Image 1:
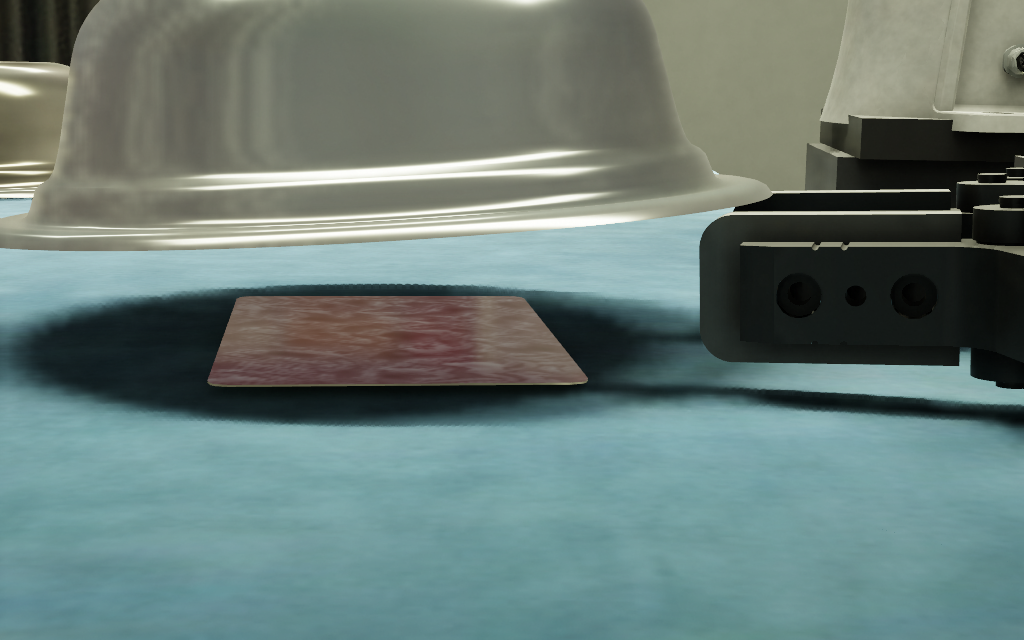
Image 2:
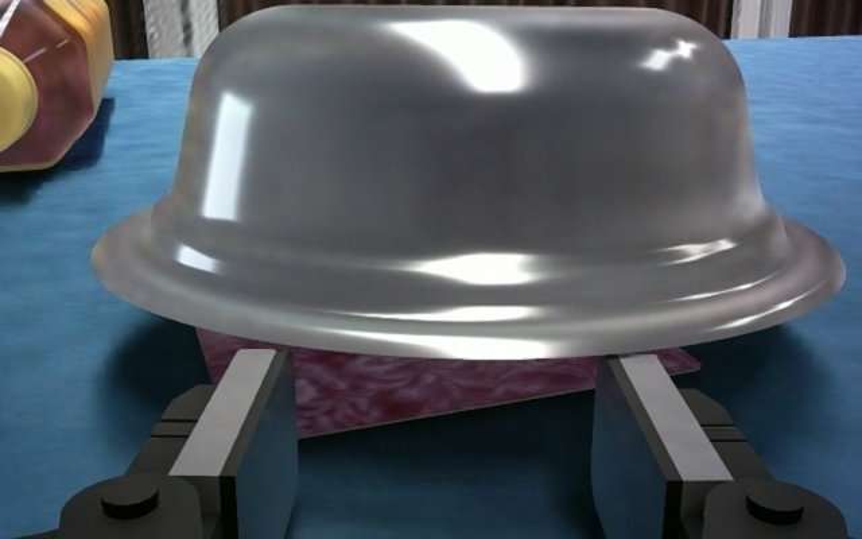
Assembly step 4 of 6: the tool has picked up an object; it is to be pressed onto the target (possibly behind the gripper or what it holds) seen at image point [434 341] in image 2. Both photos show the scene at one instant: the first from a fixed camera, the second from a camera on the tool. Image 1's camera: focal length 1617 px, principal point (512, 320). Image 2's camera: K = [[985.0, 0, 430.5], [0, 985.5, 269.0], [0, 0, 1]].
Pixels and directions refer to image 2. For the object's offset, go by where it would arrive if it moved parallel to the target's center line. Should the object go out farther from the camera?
No
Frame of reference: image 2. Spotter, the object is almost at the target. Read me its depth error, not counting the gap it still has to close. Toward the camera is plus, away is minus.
-4.1 mm
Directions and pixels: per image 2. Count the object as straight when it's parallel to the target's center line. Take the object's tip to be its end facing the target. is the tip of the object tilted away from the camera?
no
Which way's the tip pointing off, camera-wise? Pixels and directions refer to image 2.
Toward the camera.
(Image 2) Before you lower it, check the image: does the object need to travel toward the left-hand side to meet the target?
Yes
